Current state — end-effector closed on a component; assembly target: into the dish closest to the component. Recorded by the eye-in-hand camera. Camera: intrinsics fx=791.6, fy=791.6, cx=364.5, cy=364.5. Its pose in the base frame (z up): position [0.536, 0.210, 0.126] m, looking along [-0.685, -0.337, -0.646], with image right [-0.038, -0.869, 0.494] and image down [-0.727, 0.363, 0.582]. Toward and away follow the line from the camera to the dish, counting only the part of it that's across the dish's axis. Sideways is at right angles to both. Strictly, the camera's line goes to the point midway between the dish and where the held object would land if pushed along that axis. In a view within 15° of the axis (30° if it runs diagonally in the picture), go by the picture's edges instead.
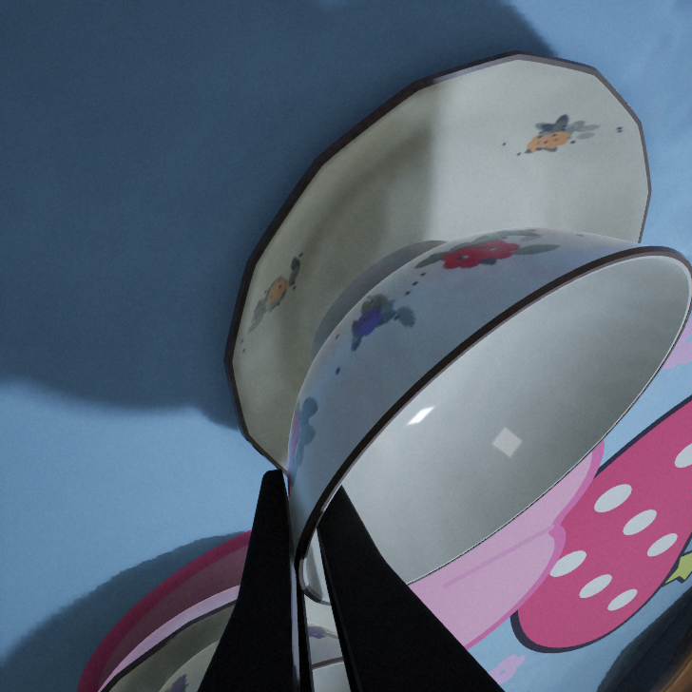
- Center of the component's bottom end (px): (392, 318)
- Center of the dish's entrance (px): (460, 306)
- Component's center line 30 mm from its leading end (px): (483, 420)
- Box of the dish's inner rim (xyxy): [239, 66, 645, 486]
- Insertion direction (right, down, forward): [-0.49, -0.58, 0.65]
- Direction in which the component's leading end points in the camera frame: [-0.56, -0.67, 0.48]
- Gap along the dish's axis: 7.2 mm
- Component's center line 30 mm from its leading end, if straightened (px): (476, 407)
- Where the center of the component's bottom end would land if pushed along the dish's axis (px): (374, 299)
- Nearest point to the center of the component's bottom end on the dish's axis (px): (478, 323)

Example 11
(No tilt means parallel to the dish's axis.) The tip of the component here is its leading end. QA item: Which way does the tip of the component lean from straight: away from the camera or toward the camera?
The tip leans 11° toward the camera.

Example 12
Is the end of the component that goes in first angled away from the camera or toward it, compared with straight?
toward

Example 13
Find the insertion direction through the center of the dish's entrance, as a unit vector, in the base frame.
[0.00, 0.00, -1.00]

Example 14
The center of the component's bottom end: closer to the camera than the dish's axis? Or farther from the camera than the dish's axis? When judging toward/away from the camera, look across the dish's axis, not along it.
Closer

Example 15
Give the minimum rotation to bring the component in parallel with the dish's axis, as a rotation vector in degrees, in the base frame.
[-5, 11, 0]

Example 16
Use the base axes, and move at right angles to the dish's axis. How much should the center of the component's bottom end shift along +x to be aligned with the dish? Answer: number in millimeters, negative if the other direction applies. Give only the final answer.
-11.8

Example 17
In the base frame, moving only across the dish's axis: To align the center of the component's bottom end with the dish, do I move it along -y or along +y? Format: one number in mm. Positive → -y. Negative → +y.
22.7

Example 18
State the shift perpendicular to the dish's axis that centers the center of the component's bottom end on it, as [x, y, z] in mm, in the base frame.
[-11.8, -22.7, 0.0]
